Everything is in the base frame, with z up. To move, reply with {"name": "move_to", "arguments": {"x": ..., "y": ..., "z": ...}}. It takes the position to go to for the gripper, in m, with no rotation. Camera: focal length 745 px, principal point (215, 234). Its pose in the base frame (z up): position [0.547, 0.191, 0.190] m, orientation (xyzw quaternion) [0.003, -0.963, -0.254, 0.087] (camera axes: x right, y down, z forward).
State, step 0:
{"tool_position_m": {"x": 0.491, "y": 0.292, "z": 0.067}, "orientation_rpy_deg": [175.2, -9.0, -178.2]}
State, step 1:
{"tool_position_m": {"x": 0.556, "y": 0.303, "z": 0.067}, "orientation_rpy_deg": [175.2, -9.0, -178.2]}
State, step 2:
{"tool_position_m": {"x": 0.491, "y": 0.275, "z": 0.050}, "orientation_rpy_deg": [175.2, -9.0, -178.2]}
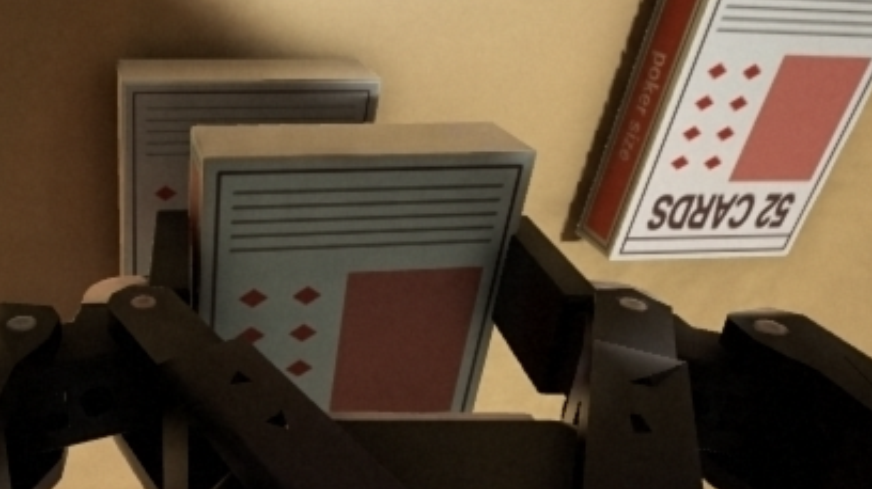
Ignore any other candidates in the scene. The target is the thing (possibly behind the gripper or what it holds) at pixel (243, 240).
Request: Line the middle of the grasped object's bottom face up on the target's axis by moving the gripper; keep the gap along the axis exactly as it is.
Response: {"name": "move_to", "arguments": {"x": 0.503, "y": 0.277, "z": 0.050}}
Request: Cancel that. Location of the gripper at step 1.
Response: {"x": 0.556, "y": 0.303, "z": 0.067}
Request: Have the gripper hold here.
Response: {"name": "move_to", "arguments": {"x": 0.491, "y": 0.275, "z": 0.050}}
